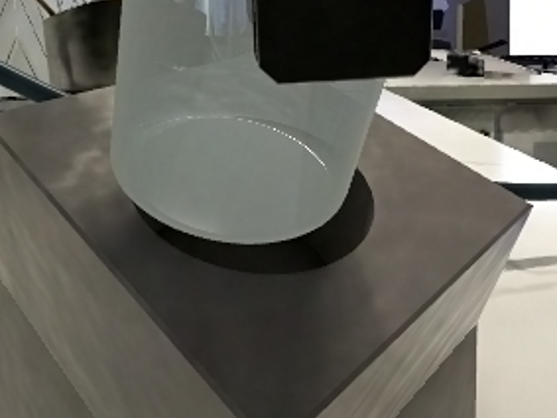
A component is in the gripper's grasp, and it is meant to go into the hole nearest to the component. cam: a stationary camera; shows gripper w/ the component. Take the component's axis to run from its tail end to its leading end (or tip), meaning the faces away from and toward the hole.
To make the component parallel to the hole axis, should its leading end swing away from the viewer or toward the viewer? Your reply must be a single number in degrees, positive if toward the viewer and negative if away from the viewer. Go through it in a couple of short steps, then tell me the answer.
If it were straight, the component would be seen about 54° from end-on
It's seen about 56° from end-on
Its tail end leans 56 - 54 = 2° away from the viewer, so its leading end points toward the viewer
So: -2
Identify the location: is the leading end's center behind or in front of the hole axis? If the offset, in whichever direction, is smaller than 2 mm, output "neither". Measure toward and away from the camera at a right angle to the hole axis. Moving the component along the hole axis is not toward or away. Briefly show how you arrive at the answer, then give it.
Leading end at (231, 168), hole at (255, 180)
Gap along the axis ≈ 1.4 mm
Pushed straight in, it lands at (230, 174)
Its miss has a component of 1.7 px away from the viewer
Scale that way ≈ 3.1 px/mm
Offset = 1.7 / 3.1 = 0.5 mm
So: neither
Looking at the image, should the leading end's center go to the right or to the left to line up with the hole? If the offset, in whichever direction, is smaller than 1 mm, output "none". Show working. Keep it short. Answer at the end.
Leading end at (231, 168), hole at (255, 180)
Gap along the axis ≈ 1.4 mm
Pushed straight in, it lands at (230, 174)
Its miss has a component of 26.1 px to the left
Scale that way ≈ 5.13 px/mm
Offset = 26.1 / 5.13 = 5.1 mm
So: Right
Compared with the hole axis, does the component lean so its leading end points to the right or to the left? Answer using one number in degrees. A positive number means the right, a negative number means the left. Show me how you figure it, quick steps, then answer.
Leading end at (231, 168)
20 mm back along its center line: (250, 77)
If it were straight, that would be at (248, 78)
The difference has a component of 2.5 px to the right
At about 5.59 px/mm, that's 2.5 / 5.59 = 0.4 mm
Its tail end leans asin(0.4 / 20) = 1° that way, so its leading end points to the left
So: -1
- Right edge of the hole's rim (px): (374, 202)
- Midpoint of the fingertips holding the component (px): (317, 57)
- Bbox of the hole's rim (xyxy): [128, 116, 373, 274]
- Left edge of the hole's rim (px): (133, 159)
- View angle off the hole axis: 53°
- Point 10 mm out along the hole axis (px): (264, 138)
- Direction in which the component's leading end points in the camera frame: [-0.23, 0.89, 0.40]
